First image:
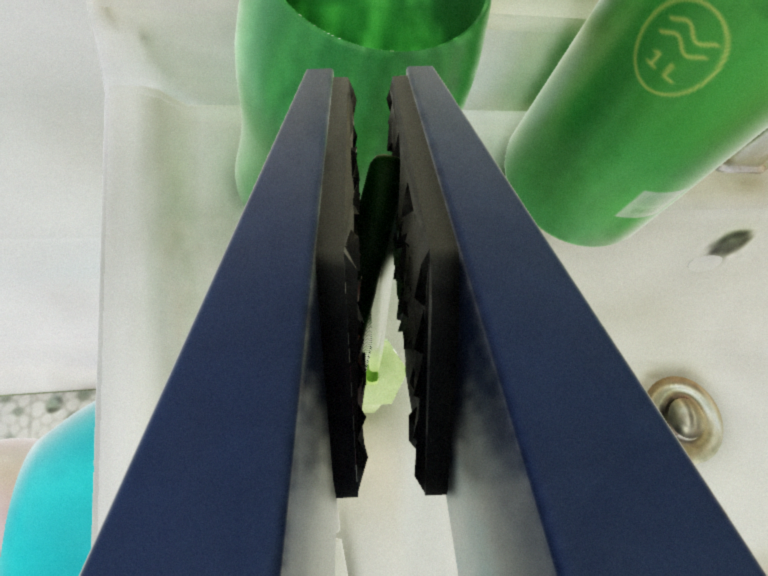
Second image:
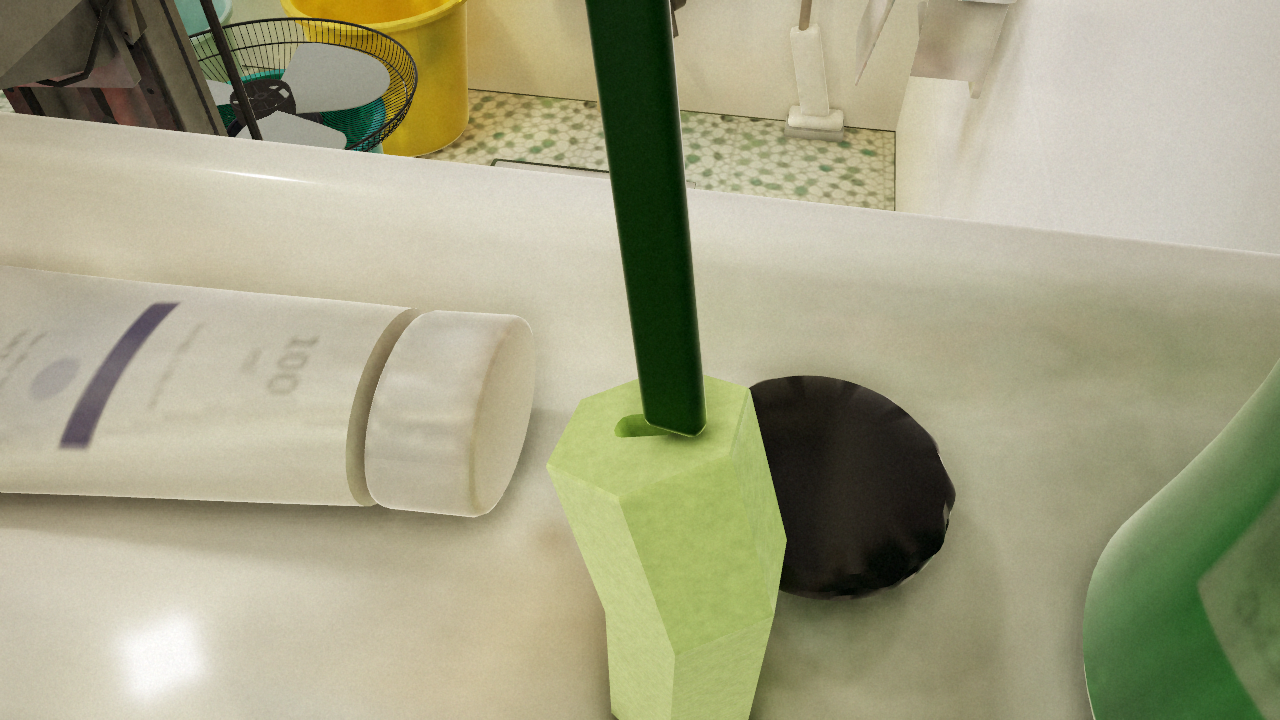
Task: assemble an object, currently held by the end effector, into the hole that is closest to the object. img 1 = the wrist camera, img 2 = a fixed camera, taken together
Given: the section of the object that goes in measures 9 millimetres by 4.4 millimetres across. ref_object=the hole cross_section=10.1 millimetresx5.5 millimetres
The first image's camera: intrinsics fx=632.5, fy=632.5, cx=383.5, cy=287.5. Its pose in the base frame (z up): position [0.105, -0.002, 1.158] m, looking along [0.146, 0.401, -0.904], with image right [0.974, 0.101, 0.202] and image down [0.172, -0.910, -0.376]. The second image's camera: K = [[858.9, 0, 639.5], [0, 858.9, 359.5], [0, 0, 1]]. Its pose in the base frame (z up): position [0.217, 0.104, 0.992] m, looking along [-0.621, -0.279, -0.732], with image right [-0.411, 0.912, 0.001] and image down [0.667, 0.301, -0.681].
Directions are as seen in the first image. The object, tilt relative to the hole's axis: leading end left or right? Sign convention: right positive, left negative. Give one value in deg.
0
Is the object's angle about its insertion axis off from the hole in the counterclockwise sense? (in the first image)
No.
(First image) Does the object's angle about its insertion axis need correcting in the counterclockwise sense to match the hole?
Yes.
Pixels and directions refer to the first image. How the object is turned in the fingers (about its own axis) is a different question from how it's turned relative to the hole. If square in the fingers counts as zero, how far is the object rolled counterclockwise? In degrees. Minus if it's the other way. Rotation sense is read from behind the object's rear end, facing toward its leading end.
-16
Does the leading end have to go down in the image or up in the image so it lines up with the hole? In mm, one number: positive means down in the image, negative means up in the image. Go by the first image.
5.0
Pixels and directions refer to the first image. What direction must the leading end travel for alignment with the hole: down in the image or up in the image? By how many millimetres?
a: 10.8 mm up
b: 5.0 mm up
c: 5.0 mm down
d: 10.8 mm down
c
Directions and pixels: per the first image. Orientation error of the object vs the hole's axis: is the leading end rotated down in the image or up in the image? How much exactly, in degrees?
9 degrees down
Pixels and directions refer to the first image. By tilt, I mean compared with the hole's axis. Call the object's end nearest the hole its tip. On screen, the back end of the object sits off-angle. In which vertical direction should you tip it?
Down
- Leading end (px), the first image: (375, 361)
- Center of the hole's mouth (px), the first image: (371, 373)
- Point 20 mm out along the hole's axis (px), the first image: (371, 377)
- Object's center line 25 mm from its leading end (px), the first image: (375, 355)
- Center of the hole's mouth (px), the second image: (648, 424)
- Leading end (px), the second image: (676, 426)
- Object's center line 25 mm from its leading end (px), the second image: (657, 266)
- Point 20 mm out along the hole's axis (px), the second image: (609, 303)
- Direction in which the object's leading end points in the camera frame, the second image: [0.11, 0.83, 0.55]
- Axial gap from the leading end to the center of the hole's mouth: 0.9 mm
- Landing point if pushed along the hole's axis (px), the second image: (677, 430)
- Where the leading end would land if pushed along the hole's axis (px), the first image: (375, 361)
